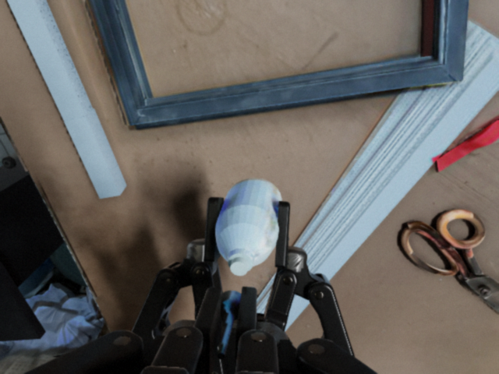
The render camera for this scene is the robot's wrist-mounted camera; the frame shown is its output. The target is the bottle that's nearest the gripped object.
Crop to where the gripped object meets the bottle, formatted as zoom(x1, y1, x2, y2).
zoom(140, 194, 320, 374)
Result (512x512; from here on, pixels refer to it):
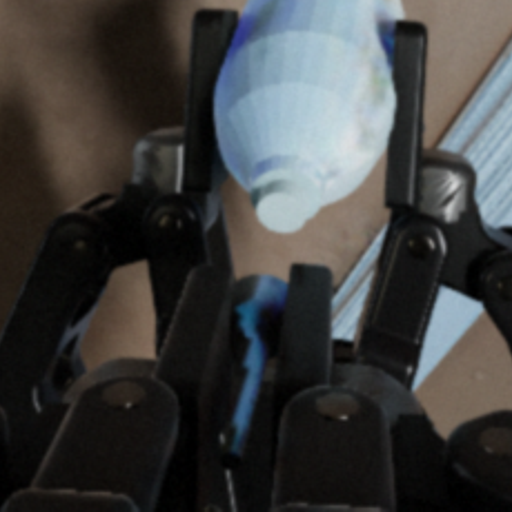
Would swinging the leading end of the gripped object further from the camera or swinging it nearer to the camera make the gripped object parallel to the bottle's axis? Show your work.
If it were straight, the gripped object would be seen about 46° from end-on
It's seen about 38° from end-on
Its rear end leans 46 - 38 = 8° nearer to the camera, so its leading end points further from the camera
So: nearer
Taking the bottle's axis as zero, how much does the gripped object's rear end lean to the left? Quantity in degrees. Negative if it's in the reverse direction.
0
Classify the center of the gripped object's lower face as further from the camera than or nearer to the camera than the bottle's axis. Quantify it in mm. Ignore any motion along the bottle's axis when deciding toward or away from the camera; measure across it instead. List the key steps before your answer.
Leading end at (261, 308), bottle at (281, 213)
Gap along the axis ≈ 18.5 mm
Pushed straight on, it lands at (278, 232)
Its miss has a component of 19.1 px further from the camera
Scale that way ≈ 4.36 px/mm
Offset = 19.1 / 4.36 = 4.4 mm
So: further, 4.4 mm
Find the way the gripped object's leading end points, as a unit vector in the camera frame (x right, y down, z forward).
[0.09, -0.32, 0.94]
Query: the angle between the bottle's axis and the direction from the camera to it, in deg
40 deg
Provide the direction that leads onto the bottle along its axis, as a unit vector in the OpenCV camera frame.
[0.12, -0.44, 0.89]
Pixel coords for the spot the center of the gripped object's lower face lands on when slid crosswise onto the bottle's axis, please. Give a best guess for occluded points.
(265, 288)
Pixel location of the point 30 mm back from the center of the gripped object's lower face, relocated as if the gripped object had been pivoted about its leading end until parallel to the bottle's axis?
(225, 471)
